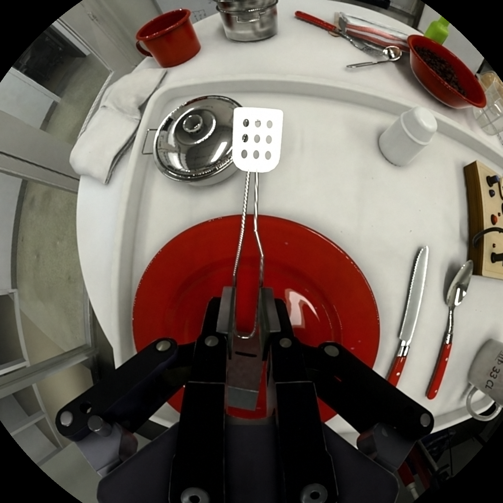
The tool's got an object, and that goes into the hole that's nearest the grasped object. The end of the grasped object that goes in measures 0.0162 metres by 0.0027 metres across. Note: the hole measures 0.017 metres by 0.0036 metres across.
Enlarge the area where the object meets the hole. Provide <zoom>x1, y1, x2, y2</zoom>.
<zoom>150, 230, 310, 390</zoom>
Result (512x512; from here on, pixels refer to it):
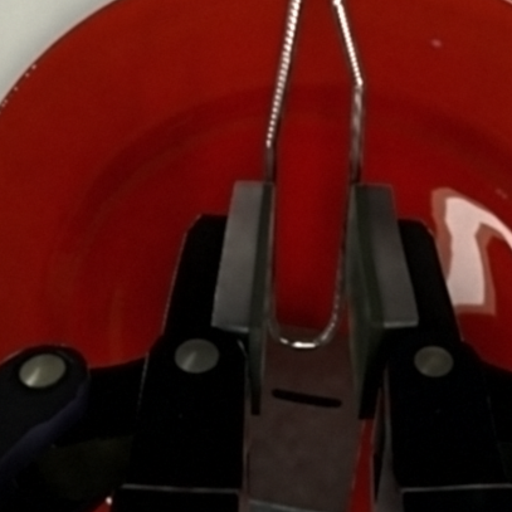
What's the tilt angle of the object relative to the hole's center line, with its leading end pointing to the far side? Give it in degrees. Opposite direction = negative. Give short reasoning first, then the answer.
Leading end at (300, 347)
50 mm back along its center line: (317, 120)
If it were straight, that would be at (318, 123)
The difference has a component of 2.7 px to the far side
At about 2.08 px/mm, that's 2.7 / 2.08 = 1.3 mm
Its back end leans asin(1.3 / 50) = 1° that way, so its leading end points to the near side
=> -1
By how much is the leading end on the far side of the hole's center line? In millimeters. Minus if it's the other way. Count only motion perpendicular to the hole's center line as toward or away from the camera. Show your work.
Leading end at (300, 347), hole at (306, 399)
Gap along the axis ≈ 23.1 mm
Pushed straight in, it lands at (294, 422)
Its miss has a component of 24.4 px to the near side
Scale that way ≈ 3.0 px/mm
Offset = 24.4 / 3.0 = 8.1 mm
=> -8.1
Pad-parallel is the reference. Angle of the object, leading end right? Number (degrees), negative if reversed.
-1
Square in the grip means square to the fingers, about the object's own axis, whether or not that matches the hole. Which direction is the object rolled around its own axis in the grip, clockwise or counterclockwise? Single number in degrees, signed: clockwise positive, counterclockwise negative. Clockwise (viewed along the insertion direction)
1
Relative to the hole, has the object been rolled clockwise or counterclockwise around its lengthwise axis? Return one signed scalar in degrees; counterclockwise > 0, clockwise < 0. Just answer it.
10
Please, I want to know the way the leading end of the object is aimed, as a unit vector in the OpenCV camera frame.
[-0.07, 0.96, 0.26]
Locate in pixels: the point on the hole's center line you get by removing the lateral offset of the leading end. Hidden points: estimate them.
(312, 324)
